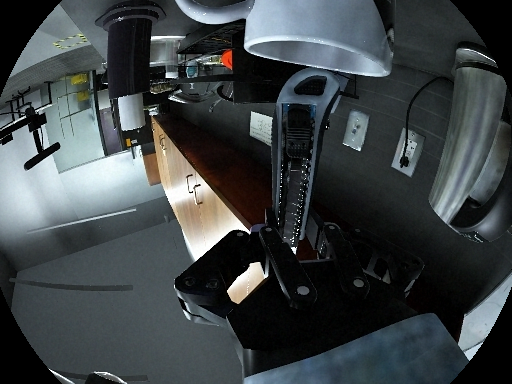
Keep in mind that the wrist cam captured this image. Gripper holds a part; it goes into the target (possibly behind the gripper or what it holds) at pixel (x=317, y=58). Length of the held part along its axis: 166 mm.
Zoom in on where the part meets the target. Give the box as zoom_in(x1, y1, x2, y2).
zoom_in(200, 0, 430, 230)
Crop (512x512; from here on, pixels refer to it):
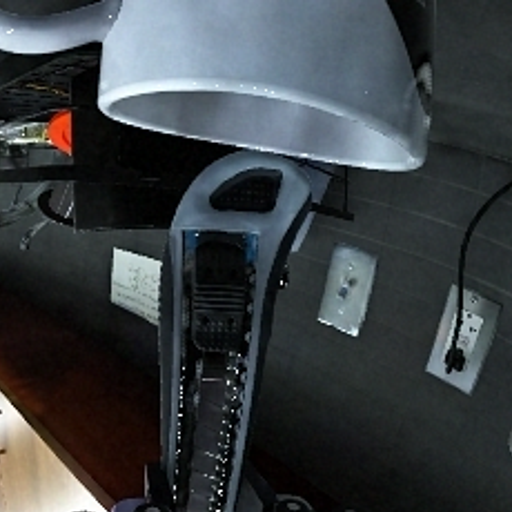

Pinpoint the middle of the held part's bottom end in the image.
(257, 151)

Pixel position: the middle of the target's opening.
(261, 129)

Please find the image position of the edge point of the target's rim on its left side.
(117, 117)

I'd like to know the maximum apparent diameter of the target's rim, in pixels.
304 px

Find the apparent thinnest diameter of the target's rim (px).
51 px

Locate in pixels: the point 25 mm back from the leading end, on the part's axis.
(254, 231)

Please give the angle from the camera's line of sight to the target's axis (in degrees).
80 degrees

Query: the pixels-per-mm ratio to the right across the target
3.8

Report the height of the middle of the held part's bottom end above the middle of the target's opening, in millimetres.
5.2 mm

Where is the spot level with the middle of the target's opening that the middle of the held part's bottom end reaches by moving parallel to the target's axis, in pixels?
(259, 135)

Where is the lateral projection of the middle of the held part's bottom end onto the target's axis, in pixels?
(259, 147)

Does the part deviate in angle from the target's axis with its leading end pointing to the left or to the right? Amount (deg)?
left, 5 degrees

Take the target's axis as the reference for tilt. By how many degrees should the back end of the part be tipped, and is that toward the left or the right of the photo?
5°, toward the left.

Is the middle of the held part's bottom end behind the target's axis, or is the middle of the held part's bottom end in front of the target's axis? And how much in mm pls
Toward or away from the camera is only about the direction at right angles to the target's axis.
Can't tell exactly from this view: probably between 3.0 mm behind and 20.0 mm behind. A closer look or another angle would help.
